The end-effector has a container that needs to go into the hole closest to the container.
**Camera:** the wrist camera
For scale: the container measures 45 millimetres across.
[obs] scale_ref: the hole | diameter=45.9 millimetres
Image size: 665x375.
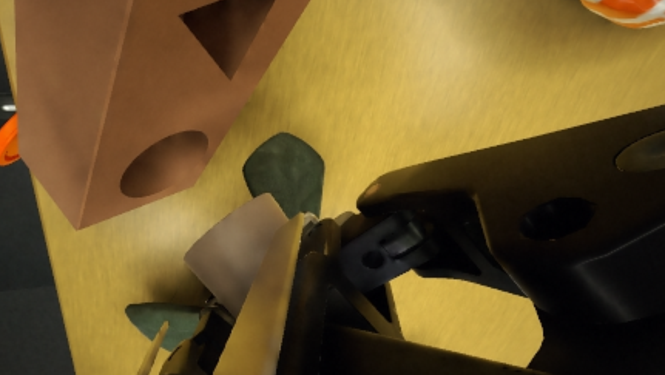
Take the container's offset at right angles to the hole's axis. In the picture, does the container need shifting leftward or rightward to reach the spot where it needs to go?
It needs shifting leftward.
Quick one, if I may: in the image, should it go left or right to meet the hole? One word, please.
left
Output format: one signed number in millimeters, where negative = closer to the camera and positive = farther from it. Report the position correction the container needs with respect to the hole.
9.2
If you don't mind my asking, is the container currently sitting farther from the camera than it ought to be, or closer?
closer
